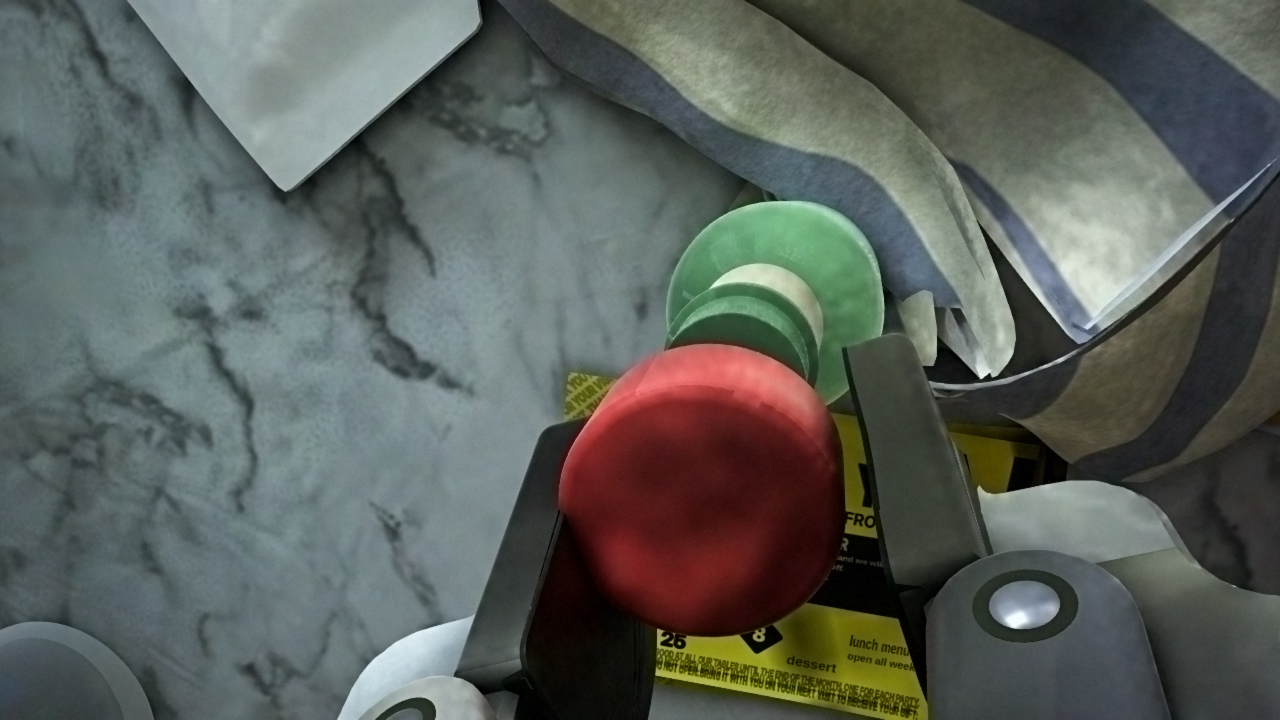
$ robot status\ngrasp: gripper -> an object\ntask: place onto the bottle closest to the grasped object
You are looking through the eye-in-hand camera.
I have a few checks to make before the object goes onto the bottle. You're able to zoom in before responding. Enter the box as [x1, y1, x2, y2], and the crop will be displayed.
[500, 210, 1000, 710]
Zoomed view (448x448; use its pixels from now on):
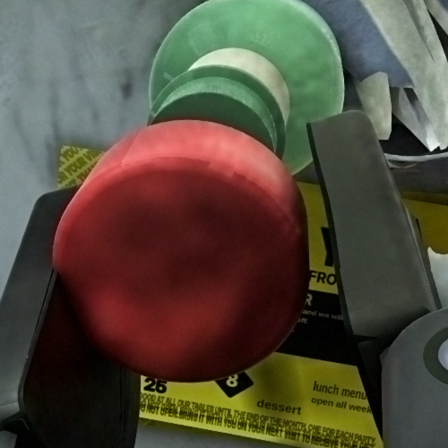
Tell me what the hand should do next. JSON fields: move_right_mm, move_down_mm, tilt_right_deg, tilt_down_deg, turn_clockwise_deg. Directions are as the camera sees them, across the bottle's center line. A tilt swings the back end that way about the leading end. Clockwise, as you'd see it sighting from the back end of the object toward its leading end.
{"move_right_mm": -0.4, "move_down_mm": -0.2, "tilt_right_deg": 2, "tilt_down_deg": -7, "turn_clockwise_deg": 0}
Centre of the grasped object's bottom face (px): [190, 226]
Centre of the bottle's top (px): [206, 158]
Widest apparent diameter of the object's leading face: 230 px
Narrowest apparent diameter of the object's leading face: 203 px
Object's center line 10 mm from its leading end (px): [180, 265]
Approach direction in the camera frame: [0.16, -0.18, 0.97]
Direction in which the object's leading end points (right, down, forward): [0.18, -0.30, 0.94]
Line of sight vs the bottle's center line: 13°
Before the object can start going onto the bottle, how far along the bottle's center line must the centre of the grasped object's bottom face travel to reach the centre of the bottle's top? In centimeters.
Unclear from nearly end-on: roughly 2.5 to 3.9 cm. A side view would help.
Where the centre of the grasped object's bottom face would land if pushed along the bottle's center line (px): [209, 160]
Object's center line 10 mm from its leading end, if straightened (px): [182, 254]
